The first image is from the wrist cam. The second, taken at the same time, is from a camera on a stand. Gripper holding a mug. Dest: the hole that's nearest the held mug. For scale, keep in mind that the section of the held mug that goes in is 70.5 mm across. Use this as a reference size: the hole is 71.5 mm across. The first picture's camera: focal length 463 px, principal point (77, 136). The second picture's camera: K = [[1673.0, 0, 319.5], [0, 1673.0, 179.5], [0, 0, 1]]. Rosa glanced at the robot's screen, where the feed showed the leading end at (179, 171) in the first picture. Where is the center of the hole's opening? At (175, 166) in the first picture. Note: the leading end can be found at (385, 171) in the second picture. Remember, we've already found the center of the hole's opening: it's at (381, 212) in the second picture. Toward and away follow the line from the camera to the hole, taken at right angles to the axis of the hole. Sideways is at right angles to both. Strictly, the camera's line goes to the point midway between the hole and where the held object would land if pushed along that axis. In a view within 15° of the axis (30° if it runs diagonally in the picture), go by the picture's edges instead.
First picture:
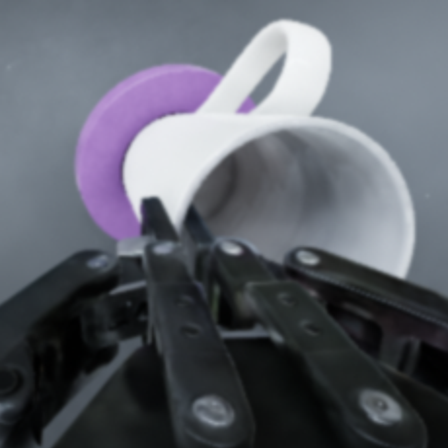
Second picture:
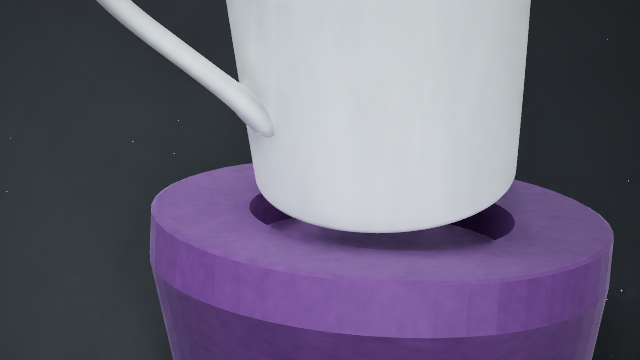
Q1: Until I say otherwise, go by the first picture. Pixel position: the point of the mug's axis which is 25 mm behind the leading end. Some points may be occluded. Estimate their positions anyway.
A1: (193, 180)
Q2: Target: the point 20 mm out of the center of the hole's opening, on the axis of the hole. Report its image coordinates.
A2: (188, 179)
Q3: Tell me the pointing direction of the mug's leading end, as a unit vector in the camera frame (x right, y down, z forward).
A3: [-0.08, -0.12, 0.99]
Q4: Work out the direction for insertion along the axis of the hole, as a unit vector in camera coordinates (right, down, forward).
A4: [-0.18, -0.34, 0.92]
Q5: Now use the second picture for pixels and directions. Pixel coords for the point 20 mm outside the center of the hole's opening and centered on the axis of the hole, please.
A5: (386, 139)
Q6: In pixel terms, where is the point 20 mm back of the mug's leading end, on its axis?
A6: (382, 103)
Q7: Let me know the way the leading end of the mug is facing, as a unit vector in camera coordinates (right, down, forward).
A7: [0.05, 0.89, 0.46]
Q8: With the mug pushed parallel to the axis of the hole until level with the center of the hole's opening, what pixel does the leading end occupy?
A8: (382, 215)
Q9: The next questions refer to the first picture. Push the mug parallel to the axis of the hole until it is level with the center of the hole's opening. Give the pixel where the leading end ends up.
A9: (172, 163)
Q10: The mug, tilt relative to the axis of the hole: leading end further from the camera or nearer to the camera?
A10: further
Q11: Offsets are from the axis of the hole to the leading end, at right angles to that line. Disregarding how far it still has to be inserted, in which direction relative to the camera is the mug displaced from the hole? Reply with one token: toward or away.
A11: toward
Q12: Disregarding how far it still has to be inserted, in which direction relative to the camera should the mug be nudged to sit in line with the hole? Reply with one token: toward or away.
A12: away
